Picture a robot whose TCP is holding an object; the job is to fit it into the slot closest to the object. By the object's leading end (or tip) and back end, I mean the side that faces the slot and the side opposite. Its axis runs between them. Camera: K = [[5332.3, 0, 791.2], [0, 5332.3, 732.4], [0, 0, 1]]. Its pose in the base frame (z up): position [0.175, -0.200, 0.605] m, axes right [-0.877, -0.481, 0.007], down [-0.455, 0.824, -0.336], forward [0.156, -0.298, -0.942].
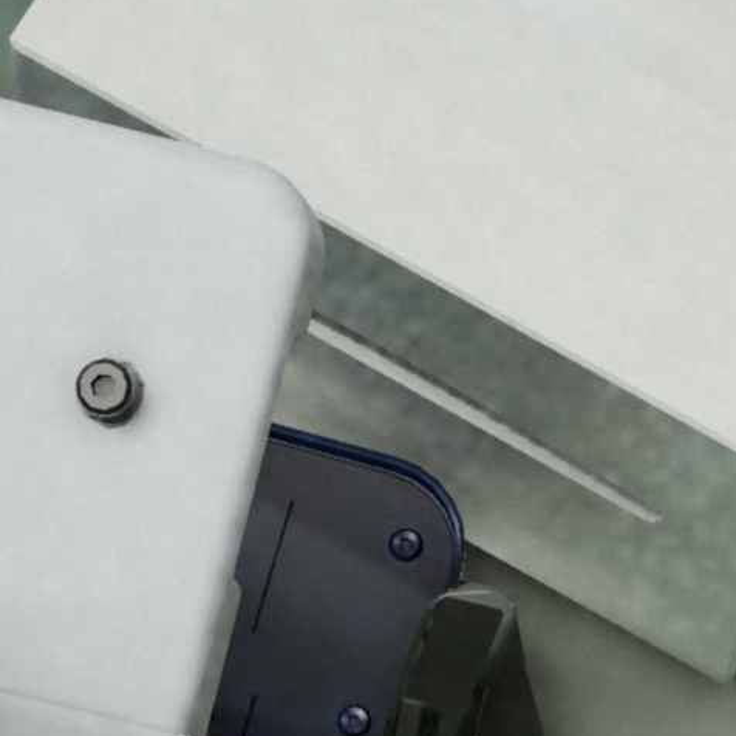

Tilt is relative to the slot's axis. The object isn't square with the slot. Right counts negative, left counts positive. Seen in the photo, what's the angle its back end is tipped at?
-15.1°

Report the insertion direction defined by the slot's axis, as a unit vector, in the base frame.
[0.00, -1.00, 0.00]

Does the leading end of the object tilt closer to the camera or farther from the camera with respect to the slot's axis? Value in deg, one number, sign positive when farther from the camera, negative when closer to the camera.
-1.5

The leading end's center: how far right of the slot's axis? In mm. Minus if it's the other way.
-16

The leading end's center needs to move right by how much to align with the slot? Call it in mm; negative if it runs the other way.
16

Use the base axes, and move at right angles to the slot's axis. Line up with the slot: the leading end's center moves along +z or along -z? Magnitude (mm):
20 mm +z

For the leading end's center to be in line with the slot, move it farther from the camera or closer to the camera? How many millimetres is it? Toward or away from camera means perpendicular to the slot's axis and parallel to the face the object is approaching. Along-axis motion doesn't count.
26 mm closer

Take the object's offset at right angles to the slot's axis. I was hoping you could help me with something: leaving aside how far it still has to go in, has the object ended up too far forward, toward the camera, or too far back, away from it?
back

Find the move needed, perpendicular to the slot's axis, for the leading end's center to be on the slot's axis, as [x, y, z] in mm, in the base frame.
[-22.6, 0.0, 20.2]

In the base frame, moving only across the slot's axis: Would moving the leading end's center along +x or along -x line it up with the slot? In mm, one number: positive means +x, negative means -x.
-23

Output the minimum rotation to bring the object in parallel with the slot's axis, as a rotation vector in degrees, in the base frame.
[6, 0, -14]
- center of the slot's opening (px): (390, 365)
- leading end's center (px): (199, 403)
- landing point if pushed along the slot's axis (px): (235, 348)
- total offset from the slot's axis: 30 mm
